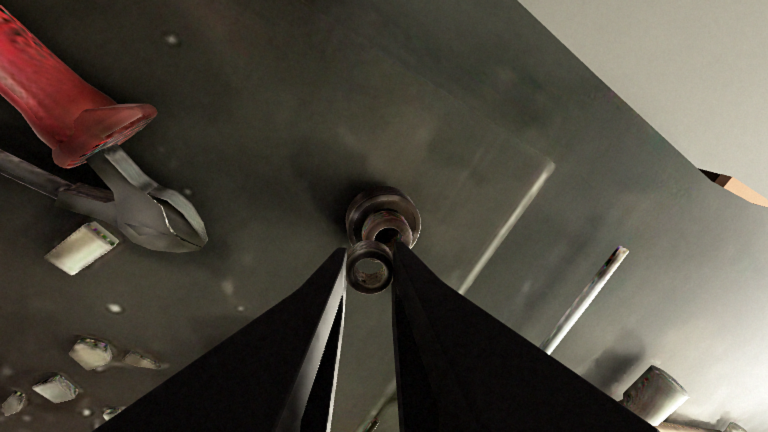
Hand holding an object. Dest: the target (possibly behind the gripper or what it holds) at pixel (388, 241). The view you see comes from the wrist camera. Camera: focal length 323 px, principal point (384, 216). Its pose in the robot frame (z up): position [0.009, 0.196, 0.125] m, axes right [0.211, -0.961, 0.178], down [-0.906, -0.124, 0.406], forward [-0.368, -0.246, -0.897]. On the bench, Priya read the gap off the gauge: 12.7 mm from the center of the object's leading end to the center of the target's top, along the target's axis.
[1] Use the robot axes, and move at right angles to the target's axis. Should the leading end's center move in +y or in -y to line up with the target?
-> -y

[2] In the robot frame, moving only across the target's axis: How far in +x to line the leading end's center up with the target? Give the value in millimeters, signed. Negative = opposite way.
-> +2

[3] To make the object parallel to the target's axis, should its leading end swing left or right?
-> left

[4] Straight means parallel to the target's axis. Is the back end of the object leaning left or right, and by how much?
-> Left, 6°

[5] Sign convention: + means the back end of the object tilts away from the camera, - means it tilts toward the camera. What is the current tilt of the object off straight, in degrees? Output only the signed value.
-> -7

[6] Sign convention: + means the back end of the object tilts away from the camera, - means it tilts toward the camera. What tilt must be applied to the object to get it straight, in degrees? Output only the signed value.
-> +7

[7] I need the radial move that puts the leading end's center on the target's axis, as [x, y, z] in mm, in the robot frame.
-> [1.8, -8.9, 0.0]

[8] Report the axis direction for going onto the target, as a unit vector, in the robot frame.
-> [0.00, 0.00, -1.00]

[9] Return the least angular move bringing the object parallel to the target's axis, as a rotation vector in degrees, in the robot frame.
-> [9, -4, 0]

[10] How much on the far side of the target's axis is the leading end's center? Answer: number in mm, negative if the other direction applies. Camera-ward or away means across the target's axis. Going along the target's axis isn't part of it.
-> -3

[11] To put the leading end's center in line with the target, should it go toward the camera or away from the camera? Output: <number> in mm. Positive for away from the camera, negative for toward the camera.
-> +3
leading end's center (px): (369, 260)
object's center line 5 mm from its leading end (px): (369, 267)
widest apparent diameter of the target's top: 50 px
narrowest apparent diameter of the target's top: 43 px
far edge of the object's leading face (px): (376, 280)
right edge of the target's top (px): (412, 233)
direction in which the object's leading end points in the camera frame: [-0.04, -0.33, 0.94]
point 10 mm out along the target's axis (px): (394, 254)
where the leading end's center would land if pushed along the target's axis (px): (364, 242)
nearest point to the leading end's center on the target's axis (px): (395, 258)
